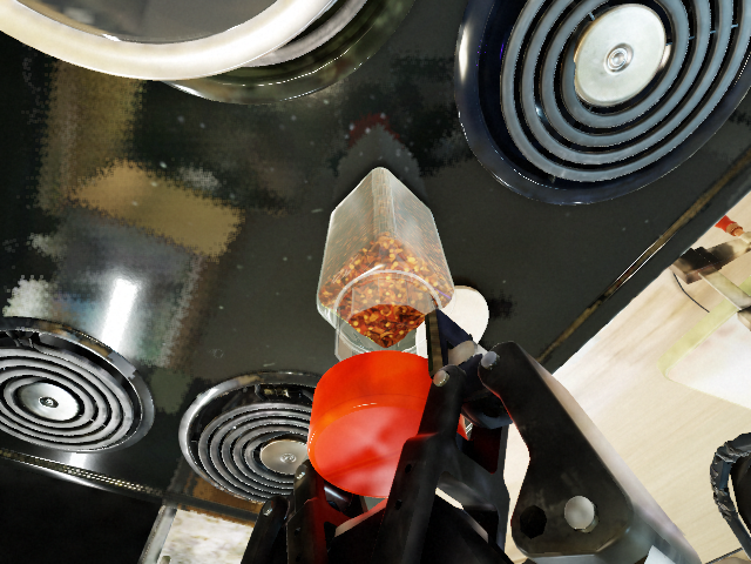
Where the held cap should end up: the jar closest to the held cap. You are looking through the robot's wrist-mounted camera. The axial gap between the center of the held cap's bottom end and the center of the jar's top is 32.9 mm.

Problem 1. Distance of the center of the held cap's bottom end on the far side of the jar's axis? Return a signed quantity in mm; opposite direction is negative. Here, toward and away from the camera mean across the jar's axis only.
0.1
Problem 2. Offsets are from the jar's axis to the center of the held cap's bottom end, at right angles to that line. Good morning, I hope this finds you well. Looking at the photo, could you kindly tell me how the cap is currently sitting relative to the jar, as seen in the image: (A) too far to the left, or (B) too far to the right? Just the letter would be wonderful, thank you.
A
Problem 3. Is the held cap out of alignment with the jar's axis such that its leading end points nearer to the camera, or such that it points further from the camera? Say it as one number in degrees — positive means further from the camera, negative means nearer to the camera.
0
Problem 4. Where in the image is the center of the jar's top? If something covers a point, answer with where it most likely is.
[389, 345]
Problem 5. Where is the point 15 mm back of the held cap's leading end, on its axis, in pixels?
[387, 437]
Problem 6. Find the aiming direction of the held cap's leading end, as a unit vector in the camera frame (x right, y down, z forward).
[0.01, -0.56, 0.83]
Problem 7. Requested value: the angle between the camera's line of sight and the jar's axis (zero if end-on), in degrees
42
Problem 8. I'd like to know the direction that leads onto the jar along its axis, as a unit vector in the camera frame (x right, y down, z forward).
[-0.01, -0.55, 0.83]
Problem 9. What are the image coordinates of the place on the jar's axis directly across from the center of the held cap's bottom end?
[393, 403]
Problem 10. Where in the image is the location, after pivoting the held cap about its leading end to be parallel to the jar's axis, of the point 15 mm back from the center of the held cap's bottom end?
[388, 437]
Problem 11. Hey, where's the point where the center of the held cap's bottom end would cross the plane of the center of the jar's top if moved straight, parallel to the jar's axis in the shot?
[383, 346]
